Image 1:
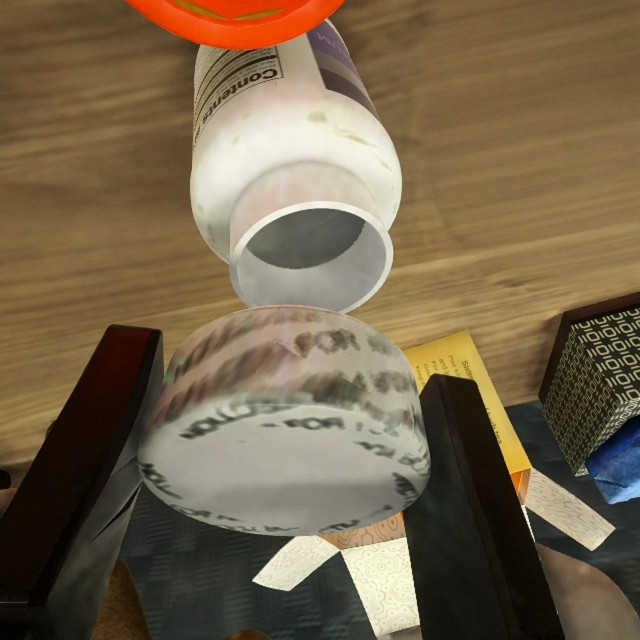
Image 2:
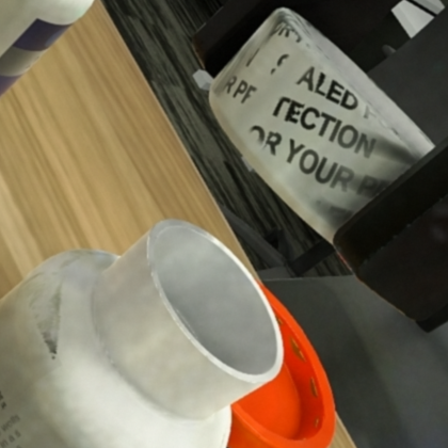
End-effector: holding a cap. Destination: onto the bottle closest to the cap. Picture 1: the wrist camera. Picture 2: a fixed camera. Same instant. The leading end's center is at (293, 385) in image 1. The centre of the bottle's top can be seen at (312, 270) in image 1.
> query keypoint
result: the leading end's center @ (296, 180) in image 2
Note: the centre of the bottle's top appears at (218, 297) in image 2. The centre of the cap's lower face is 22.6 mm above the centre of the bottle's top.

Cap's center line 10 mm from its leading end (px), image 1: (290, 441)
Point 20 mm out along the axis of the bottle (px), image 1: (330, 356)
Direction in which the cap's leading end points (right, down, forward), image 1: [0.02, -0.71, 0.71]
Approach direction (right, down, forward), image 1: [-0.16, -0.76, 0.63]
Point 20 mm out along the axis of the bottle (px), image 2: (312, 227)
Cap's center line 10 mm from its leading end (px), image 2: (344, 133)
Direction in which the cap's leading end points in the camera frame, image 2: [-0.67, 0.68, 0.31]
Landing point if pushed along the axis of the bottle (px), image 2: (190, 262)
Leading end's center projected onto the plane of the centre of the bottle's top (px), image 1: (279, 286)

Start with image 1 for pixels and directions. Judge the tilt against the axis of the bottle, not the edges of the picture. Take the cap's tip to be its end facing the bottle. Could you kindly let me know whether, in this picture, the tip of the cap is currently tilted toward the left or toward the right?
The tip is tilted toward the right.

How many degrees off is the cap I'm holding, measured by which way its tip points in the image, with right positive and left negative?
9°

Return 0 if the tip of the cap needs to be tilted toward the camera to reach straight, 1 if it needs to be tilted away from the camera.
0

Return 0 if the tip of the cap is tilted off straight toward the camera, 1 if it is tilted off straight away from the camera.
1

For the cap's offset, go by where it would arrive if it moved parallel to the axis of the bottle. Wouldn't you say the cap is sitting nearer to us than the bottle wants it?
No

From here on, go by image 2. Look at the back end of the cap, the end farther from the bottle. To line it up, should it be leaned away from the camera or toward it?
Toward it

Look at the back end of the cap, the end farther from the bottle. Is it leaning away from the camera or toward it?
Away
